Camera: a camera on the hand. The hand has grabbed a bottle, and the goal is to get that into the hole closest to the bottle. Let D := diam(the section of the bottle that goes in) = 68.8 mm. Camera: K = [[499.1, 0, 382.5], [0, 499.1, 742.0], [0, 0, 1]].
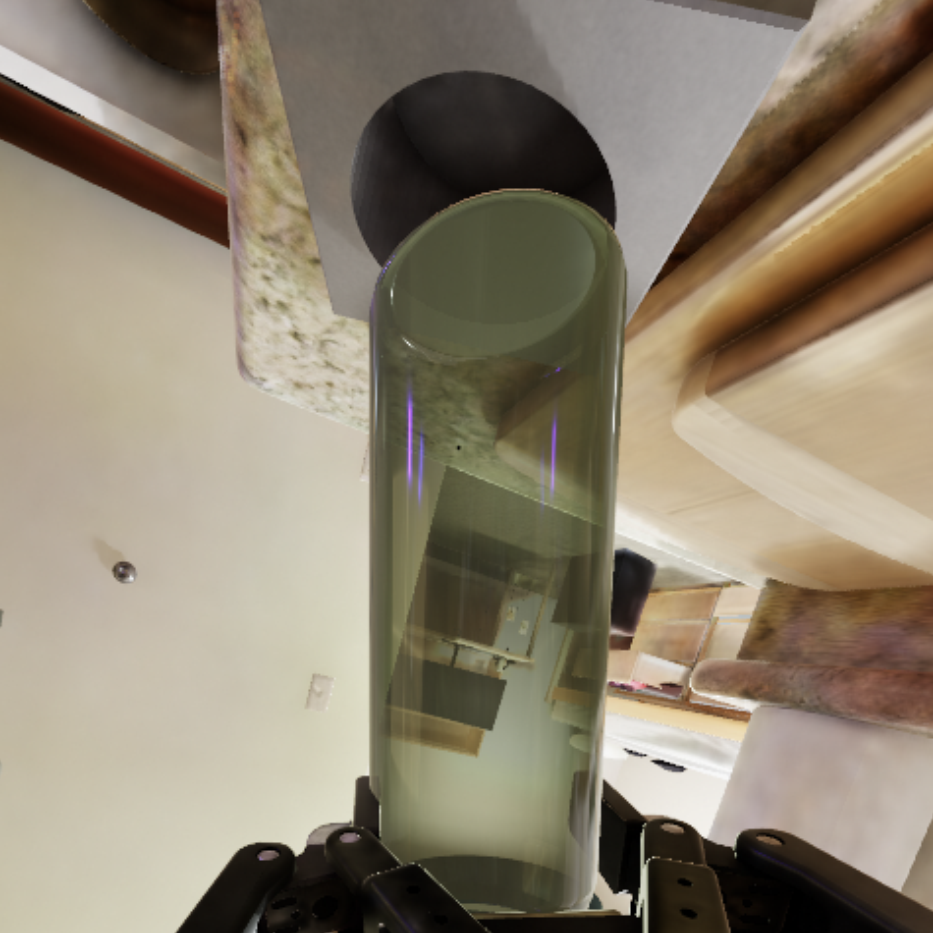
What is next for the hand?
Tilt the bottle's back end 14° to the left and 3° further from the camera, pivoting on its leading end. Shift the bottle 8.0 mm to the left and 3.9 mm nearer to the camera. Then slide it straight in.
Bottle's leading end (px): (492, 292)
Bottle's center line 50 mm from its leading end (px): (487, 480)
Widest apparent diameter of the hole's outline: 276 px
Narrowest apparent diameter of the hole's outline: 242 px
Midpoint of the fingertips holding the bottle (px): (471, 793)
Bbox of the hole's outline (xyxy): [350, 70, 615, 323]
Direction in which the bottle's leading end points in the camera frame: [0.00, -0.99, -0.11]
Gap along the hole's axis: 10.7 mm
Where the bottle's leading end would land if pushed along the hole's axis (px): (503, 249)
